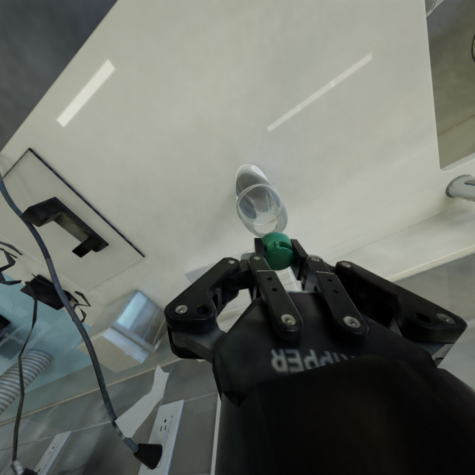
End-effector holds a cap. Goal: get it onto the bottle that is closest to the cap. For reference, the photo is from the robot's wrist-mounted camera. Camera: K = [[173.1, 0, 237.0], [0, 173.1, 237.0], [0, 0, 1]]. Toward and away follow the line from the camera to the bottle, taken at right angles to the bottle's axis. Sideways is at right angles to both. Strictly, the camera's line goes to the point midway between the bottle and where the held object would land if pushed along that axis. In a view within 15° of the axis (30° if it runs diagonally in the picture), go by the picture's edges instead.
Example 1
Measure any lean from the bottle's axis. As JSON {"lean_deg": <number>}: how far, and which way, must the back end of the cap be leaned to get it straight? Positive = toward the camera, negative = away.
{"lean_deg": 10.0}
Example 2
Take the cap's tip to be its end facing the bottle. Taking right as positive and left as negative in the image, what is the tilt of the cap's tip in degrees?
4.3°
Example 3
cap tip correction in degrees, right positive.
-4.3
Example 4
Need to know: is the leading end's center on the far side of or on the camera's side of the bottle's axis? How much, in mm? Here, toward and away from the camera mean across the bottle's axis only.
15.2 mm to the far side
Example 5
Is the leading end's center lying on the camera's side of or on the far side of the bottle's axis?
far side
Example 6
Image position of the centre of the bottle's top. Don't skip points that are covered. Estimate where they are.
[265, 223]
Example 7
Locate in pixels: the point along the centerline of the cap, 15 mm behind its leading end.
[276, 255]
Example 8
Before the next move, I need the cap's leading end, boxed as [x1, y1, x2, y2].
[258, 231, 290, 255]
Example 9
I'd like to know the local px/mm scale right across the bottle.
1.0
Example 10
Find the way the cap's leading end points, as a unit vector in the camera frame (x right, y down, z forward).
[0.03, -0.63, 0.77]
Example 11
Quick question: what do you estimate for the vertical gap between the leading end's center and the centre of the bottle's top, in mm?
18.9
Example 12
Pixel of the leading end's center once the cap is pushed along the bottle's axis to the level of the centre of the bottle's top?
[271, 234]
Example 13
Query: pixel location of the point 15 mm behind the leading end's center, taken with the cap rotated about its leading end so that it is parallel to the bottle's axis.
[277, 253]
